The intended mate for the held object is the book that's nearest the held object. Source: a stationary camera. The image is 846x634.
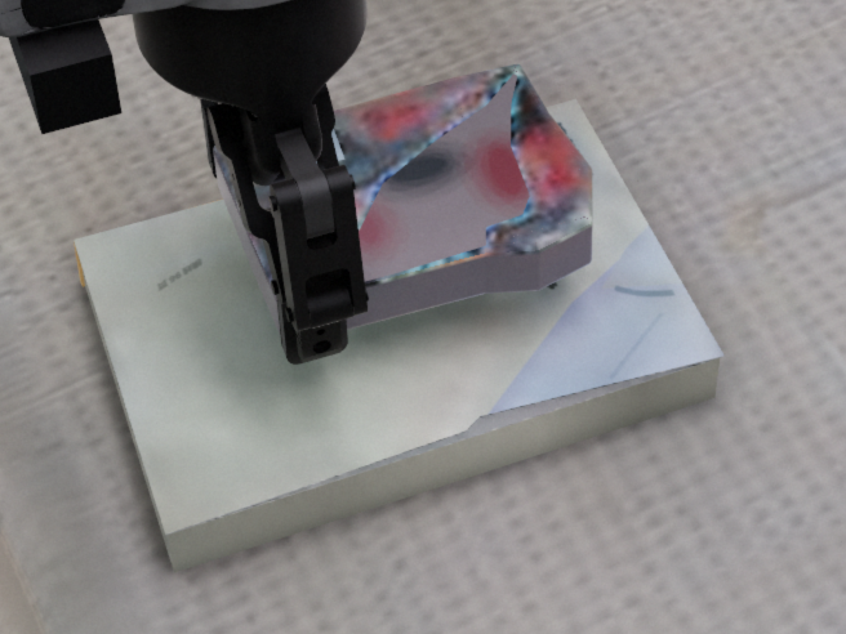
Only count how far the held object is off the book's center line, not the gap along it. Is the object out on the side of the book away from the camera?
Yes

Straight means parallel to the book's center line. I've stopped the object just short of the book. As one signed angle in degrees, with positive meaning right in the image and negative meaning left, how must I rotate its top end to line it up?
2°

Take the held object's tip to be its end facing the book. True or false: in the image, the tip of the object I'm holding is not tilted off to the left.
True

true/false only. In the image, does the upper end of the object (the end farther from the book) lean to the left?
true

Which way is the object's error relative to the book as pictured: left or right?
Right

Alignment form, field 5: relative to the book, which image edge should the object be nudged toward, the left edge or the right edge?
Left edge
